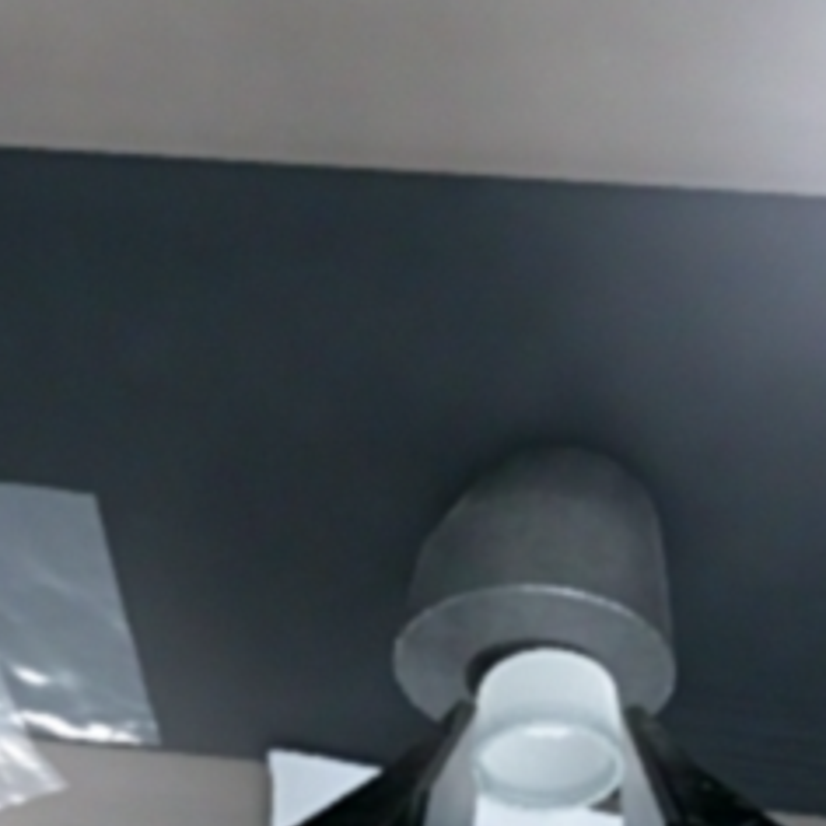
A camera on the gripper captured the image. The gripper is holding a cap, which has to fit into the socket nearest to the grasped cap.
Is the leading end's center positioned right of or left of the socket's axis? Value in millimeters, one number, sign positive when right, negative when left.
3.0
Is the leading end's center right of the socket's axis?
Yes
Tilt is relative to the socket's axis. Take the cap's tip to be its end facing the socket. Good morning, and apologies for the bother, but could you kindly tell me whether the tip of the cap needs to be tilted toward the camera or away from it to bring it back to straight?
Toward
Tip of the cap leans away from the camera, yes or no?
Yes
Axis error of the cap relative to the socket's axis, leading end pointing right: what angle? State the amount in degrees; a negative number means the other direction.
-1.5
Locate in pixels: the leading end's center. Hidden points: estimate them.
x=547, y=694
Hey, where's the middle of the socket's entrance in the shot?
x=535, y=681
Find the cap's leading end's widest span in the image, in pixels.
137 px
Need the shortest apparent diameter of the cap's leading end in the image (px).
90 px
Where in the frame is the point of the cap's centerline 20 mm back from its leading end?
x=546, y=767
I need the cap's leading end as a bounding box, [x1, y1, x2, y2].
[478, 646, 615, 736]
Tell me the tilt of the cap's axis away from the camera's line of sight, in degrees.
48.6°
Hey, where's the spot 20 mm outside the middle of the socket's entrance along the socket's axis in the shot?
x=529, y=760
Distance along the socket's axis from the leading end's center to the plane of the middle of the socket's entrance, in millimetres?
3.5 mm
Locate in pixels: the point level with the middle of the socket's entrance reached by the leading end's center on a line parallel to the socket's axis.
x=548, y=681
